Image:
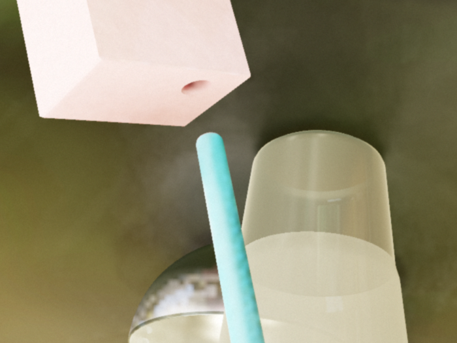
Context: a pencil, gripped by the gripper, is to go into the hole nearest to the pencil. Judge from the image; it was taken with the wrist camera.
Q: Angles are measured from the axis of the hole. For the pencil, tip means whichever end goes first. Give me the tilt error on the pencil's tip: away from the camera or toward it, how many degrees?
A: Away from the camera, 24°
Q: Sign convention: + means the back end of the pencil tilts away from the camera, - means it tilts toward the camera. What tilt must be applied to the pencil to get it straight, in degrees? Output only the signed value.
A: +24
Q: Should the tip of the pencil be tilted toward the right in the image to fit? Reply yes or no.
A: no
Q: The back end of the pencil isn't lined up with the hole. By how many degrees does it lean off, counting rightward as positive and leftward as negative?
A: -3°
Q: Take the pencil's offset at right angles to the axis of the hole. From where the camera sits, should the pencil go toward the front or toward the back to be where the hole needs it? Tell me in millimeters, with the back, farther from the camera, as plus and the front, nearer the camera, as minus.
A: +3.3 mm
